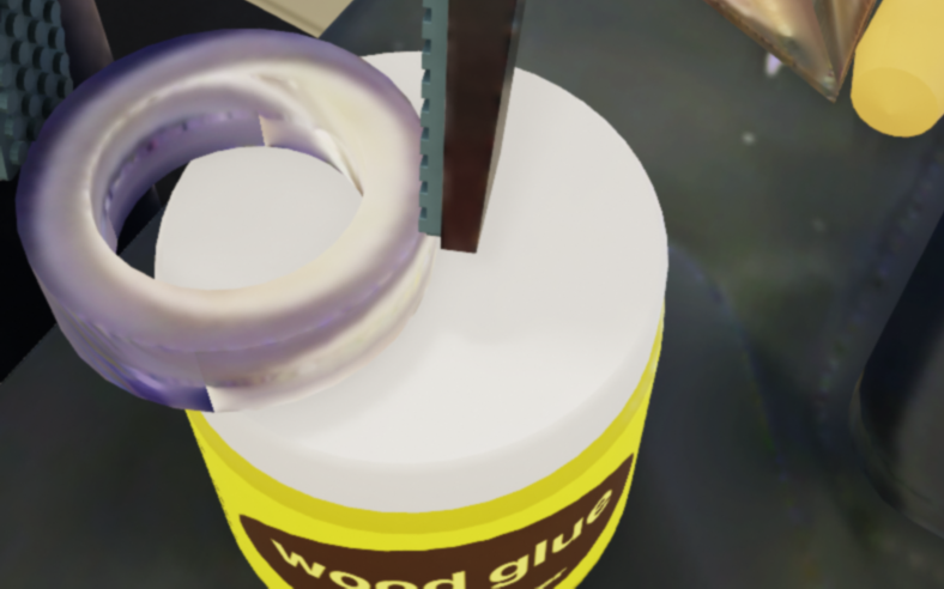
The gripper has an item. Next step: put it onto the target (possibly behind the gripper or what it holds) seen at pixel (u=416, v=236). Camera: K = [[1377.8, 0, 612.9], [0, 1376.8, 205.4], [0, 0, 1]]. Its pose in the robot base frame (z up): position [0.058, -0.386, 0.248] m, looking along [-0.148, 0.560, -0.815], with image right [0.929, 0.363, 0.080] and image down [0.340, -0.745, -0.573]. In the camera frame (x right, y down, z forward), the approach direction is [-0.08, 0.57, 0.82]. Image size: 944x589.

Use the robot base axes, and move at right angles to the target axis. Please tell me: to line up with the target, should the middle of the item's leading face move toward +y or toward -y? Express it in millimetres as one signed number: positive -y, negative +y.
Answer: -12.6
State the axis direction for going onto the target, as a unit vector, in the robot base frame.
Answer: [0.00, 0.00, -1.00]
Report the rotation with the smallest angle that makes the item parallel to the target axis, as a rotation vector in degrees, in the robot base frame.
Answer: [1, 0, 0]
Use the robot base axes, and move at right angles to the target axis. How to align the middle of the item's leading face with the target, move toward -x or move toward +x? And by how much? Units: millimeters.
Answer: +x, 20.7 mm
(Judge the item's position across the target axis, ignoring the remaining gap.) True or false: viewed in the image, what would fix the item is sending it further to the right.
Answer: True
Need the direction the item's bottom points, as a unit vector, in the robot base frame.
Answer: [-0.01, -0.01, -1.00]
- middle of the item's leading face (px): (246, 246)
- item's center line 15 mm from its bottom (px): (232, 184)
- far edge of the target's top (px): (379, 48)
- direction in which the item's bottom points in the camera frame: [-0.09, 0.58, 0.81]
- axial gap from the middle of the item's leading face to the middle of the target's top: 2.0 mm
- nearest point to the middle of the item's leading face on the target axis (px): (415, 229)
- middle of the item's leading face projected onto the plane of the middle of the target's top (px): (248, 253)
